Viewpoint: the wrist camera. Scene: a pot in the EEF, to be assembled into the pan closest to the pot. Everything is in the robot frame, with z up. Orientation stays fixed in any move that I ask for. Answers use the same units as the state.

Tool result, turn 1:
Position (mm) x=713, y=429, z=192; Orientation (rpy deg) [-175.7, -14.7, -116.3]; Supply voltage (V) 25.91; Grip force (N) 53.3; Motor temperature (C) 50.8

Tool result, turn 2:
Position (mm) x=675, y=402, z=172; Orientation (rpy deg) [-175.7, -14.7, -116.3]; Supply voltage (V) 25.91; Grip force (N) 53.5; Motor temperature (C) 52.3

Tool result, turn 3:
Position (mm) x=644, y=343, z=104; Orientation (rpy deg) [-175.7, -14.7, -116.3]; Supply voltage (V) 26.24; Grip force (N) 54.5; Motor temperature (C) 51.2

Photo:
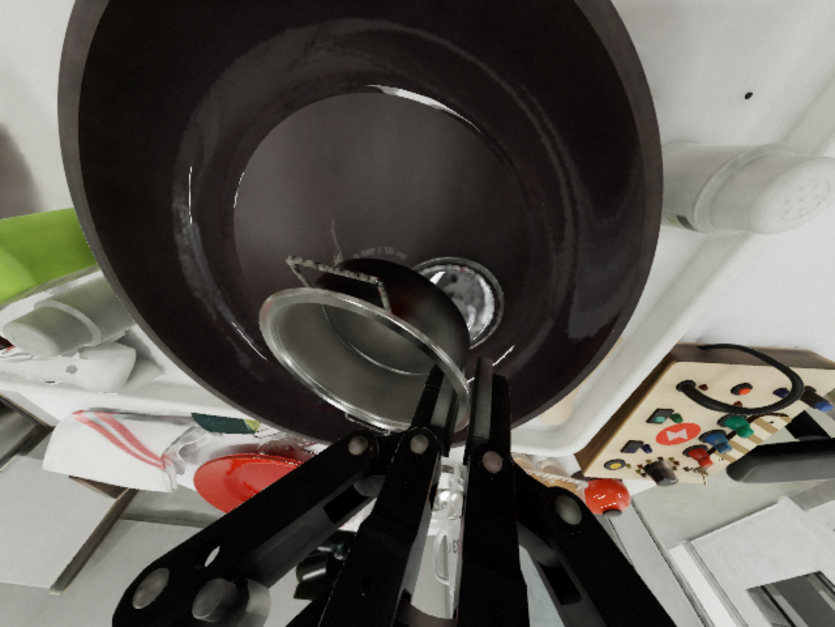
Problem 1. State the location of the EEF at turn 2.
x=675, y=402, z=172
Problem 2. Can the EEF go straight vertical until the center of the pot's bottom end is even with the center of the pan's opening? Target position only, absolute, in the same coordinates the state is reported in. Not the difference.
x=644, y=343, z=89
